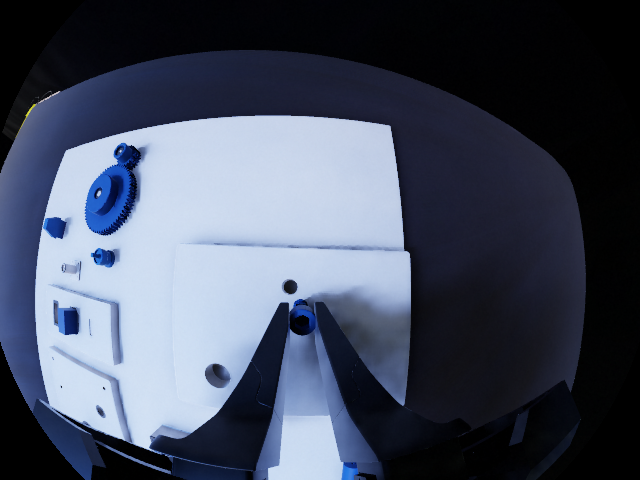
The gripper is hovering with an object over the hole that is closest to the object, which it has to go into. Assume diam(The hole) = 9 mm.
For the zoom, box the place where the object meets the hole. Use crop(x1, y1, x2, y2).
crop(250, 260, 350, 360)
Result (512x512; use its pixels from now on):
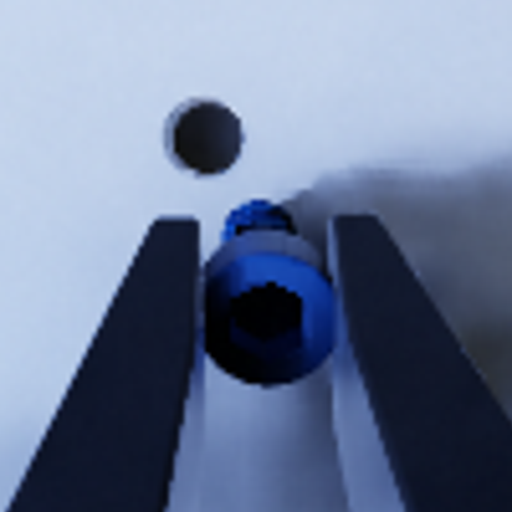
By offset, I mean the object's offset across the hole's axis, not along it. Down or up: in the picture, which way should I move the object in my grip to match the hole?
up
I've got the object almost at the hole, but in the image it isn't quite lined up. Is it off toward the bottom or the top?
bottom
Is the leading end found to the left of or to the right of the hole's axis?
Right
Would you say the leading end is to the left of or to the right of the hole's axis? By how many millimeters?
Right, 6 mm
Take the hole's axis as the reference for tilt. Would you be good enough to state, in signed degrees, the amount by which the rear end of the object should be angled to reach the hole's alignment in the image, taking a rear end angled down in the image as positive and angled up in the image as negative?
-11.7°
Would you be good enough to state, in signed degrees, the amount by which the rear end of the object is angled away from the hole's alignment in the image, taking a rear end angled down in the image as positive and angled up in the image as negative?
+11.7°
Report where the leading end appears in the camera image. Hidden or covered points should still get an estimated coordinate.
[259, 233]
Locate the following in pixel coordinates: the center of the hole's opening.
[203, 136]
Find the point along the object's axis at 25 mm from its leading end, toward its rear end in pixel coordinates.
[267, 309]
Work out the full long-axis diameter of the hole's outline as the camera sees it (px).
81 px
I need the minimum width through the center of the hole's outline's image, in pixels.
79 px
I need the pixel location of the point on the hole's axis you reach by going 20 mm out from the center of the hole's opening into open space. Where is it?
[194, 134]
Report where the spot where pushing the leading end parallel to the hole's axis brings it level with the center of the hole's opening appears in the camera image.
[259, 231]
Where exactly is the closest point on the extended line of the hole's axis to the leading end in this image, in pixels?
[202, 136]
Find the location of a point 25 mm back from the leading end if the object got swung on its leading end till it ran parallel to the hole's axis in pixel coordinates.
[260, 254]
